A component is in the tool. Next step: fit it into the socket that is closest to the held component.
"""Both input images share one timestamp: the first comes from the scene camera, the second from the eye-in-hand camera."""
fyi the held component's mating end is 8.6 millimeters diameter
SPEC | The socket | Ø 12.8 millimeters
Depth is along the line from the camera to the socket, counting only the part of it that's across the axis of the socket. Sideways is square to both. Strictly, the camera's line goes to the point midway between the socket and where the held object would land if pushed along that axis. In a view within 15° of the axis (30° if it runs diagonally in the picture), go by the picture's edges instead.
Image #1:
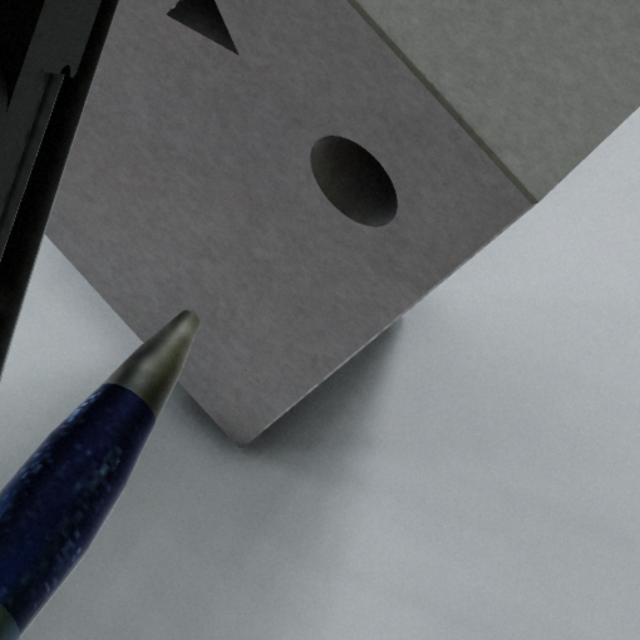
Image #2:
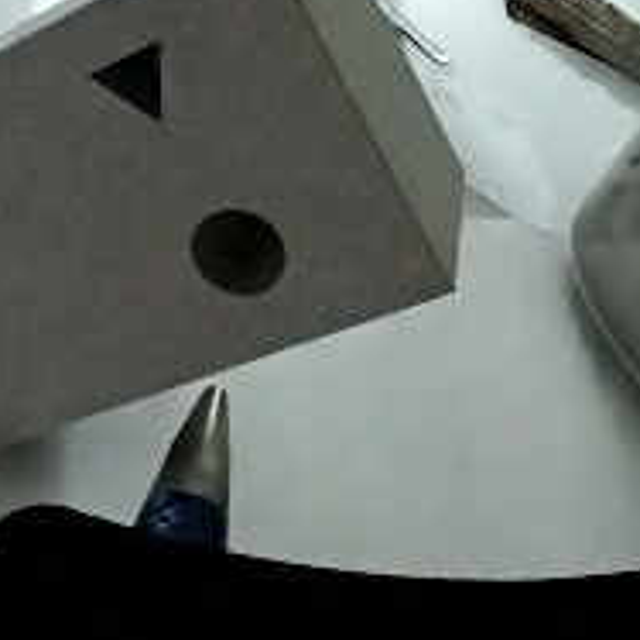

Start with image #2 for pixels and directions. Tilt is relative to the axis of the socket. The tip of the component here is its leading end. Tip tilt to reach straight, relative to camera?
7.5° away from the camera.
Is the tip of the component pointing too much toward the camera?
Yes
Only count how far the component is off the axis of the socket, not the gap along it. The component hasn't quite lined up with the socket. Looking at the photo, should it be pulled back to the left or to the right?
It should be pulled back to the left.
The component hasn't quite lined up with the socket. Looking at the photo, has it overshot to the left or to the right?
It has overshot to the right.
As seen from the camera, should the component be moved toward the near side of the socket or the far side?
far
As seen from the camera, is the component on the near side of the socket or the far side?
near
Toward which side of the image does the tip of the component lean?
Left
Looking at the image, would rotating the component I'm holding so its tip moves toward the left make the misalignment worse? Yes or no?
Yes
